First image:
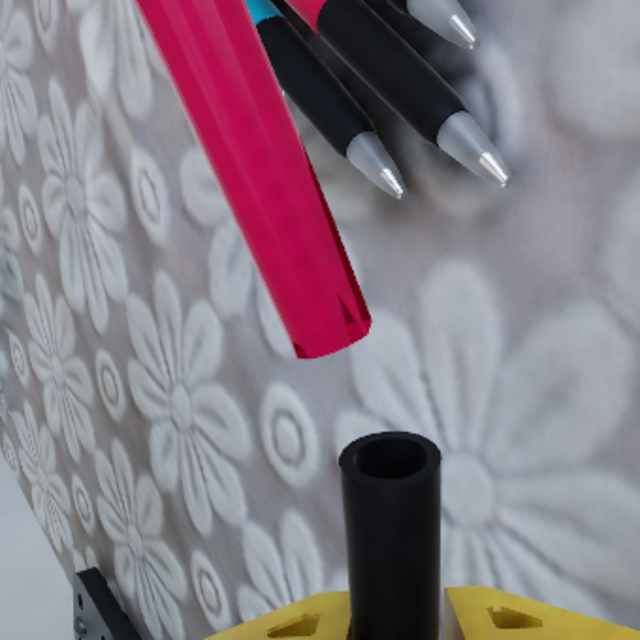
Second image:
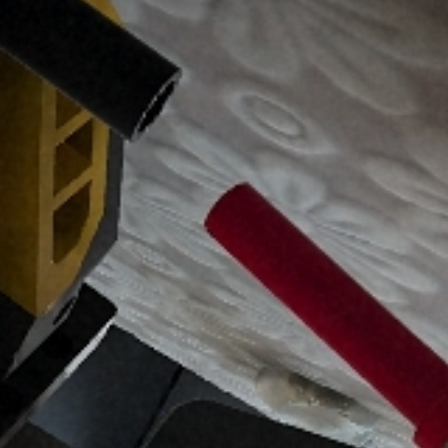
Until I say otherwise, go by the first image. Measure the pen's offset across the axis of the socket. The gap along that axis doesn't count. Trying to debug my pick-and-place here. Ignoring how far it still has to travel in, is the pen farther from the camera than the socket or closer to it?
Closer
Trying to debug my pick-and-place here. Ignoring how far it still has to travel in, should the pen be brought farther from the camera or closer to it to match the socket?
Farther
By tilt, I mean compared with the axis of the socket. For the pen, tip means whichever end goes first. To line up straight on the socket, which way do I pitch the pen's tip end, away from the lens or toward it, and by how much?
Away from the lens, 7°
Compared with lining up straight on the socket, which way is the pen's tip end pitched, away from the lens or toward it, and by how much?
Toward the lens, 7°
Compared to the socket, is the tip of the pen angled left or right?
Right.
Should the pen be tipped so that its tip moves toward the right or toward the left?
Its tip should move toward the left.
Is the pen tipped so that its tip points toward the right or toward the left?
Its tip points toward the right.
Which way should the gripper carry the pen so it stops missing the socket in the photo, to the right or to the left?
It should carry it to the right.
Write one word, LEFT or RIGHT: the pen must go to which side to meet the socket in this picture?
RIGHT
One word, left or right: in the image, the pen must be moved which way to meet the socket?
right
